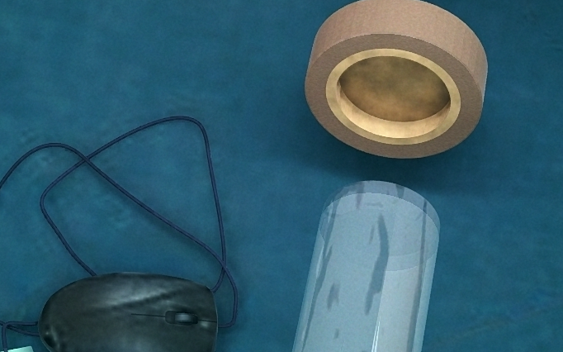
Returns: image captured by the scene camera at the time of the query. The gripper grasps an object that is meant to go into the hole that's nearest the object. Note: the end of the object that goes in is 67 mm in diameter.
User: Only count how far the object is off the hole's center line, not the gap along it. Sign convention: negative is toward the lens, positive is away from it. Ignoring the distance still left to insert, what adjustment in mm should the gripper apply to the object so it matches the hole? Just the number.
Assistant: 16.7

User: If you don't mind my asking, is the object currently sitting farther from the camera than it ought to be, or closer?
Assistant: closer

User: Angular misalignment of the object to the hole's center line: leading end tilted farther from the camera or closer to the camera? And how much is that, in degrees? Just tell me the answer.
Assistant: Closer, 1°

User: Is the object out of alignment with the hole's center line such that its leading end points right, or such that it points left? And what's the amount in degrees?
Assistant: 0°

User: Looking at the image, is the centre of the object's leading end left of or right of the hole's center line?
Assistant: Right

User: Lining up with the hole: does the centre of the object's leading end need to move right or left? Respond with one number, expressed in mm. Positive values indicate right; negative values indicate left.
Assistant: -6.1
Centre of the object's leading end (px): (381, 219)
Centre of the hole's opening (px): (392, 97)
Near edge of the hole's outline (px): (400, 57)
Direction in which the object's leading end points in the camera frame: [0.18, -0.74, 0.65]
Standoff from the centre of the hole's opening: 110.5 mm
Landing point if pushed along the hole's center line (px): (406, 80)
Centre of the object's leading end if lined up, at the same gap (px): (367, 236)
